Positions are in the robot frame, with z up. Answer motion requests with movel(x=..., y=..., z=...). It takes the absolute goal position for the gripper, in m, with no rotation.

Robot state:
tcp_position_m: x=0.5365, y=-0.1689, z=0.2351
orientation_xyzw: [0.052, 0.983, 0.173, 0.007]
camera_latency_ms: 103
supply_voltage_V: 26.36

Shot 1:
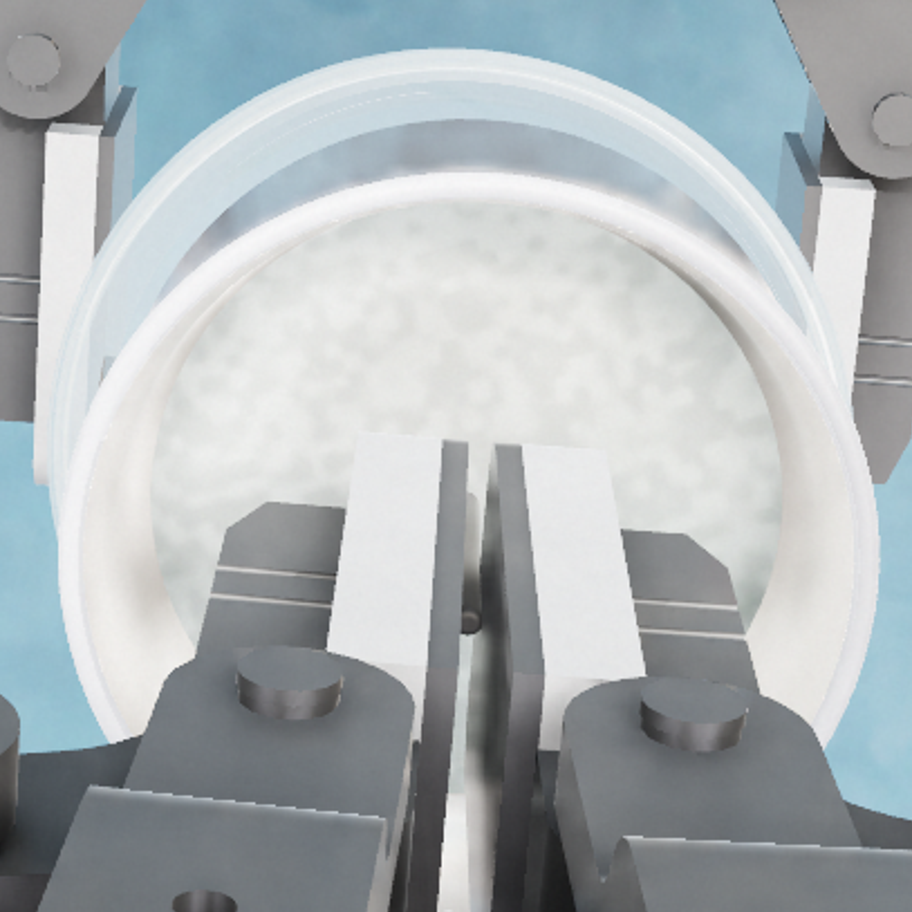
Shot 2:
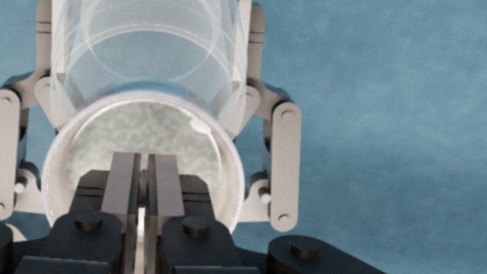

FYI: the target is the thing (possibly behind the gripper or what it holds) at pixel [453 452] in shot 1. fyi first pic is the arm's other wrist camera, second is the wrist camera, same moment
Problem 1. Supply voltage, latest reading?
26.36 V

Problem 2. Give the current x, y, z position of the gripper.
x=0.5365, y=-0.1689, z=0.2351
